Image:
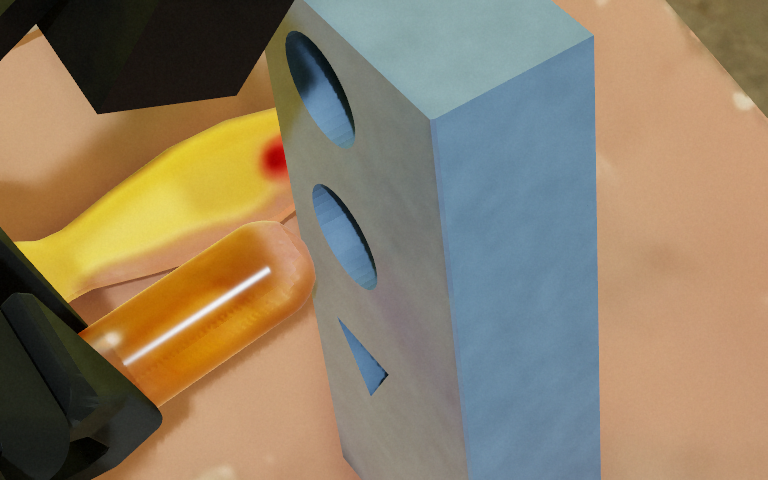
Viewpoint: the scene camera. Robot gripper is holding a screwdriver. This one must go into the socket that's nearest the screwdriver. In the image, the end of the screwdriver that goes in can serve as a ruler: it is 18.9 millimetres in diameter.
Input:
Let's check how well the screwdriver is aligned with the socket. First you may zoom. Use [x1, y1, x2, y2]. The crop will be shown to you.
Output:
[40, 90, 400, 450]
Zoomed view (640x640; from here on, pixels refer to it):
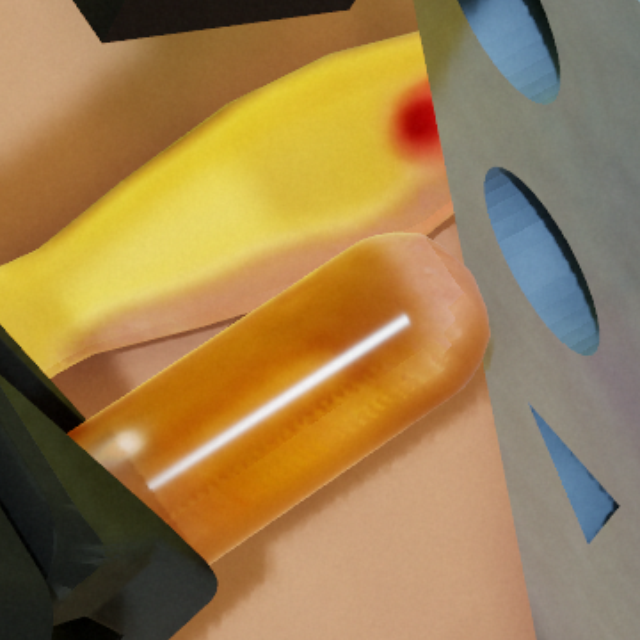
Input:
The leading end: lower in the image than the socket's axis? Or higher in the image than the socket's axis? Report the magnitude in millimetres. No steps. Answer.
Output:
2 mm higher
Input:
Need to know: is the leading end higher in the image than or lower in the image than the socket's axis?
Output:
Higher
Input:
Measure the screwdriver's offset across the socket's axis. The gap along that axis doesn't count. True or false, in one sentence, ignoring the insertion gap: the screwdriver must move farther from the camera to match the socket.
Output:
True, it must move farther from the camera.
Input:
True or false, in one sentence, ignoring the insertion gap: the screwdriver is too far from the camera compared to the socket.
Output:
False, it is not too far from the camera.
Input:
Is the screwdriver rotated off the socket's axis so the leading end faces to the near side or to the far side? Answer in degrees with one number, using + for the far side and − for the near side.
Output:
-15
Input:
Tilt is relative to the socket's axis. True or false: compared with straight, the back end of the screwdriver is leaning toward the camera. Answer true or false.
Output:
false
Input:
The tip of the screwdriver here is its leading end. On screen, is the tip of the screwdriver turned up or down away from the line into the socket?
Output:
up
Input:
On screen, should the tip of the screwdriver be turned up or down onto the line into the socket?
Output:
down
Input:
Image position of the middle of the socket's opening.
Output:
[541, 261]
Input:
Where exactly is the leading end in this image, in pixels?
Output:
[471, 273]
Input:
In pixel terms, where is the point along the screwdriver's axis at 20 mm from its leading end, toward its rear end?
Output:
[312, 382]
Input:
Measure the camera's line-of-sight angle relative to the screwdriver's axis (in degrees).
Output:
88
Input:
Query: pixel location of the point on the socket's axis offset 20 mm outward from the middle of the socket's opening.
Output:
[378, 349]
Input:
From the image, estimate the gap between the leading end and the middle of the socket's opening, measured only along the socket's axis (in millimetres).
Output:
8
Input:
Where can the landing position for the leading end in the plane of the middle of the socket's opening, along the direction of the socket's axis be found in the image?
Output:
[534, 240]
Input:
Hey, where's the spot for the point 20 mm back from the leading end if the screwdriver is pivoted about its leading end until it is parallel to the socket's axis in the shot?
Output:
[306, 363]
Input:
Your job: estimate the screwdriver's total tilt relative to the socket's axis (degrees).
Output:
16
